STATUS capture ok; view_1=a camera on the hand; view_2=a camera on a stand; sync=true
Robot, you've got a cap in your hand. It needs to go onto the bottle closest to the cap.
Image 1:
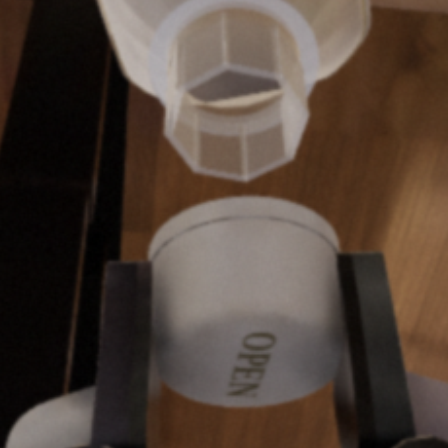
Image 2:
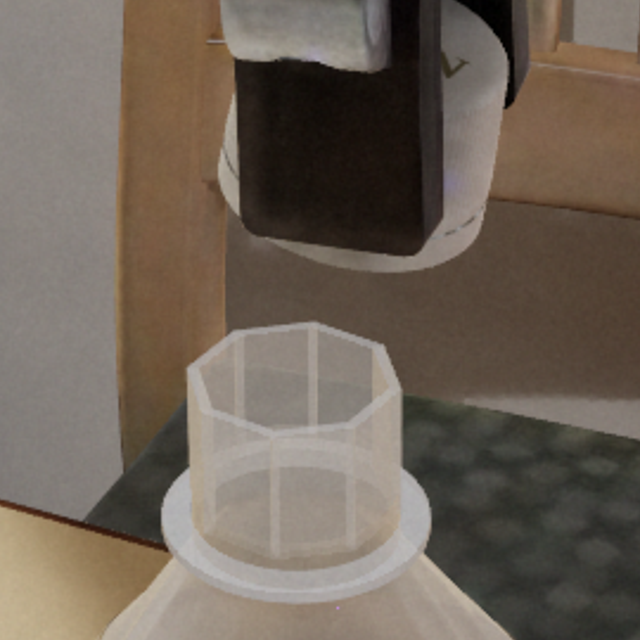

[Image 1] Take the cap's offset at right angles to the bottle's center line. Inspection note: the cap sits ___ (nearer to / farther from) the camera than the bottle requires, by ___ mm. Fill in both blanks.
Farther from, 7.0 mm
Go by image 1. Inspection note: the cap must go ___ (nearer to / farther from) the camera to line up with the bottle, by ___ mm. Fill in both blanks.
Nearer to, 7.0 mm
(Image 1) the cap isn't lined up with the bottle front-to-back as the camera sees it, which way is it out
back, away from the camera
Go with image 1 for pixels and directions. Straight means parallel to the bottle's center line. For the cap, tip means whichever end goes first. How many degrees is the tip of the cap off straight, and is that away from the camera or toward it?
11°, toward the camera
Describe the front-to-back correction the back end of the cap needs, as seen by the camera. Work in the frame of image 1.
Leaning toward the camera
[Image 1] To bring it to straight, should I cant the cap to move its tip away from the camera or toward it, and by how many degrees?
Tip away from the camera, 11°
